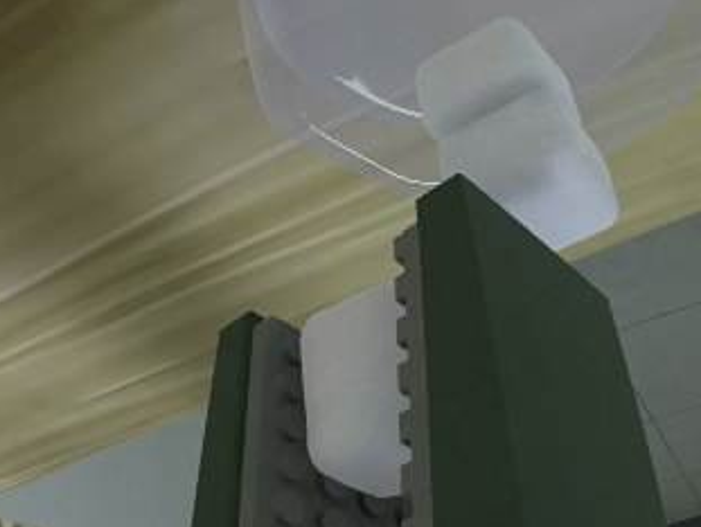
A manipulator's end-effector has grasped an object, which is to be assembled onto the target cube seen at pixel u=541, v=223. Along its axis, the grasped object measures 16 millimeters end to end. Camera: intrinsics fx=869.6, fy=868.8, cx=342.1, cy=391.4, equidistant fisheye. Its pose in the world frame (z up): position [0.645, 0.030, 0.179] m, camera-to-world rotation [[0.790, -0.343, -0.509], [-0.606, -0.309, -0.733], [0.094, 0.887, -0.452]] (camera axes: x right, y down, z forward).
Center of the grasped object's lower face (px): (396, 308)
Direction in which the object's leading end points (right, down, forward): [-0.08, -0.89, 0.45]
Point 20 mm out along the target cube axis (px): (581, 379)
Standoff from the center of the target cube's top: 14.4 mm
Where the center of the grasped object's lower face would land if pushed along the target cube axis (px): (378, 191)
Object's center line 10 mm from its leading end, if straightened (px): (410, 402)

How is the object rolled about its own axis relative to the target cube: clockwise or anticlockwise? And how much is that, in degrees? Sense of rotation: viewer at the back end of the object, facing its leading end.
1 degree clockwise

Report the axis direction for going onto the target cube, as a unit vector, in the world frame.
[0.00, 0.00, -1.00]

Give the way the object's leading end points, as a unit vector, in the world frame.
[0.01, 0.00, -1.00]

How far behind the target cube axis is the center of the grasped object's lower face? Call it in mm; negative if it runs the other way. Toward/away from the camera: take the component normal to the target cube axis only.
-11.6

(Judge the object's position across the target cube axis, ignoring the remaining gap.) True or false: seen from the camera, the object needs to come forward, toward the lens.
False

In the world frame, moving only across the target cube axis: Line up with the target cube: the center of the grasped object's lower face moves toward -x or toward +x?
+x
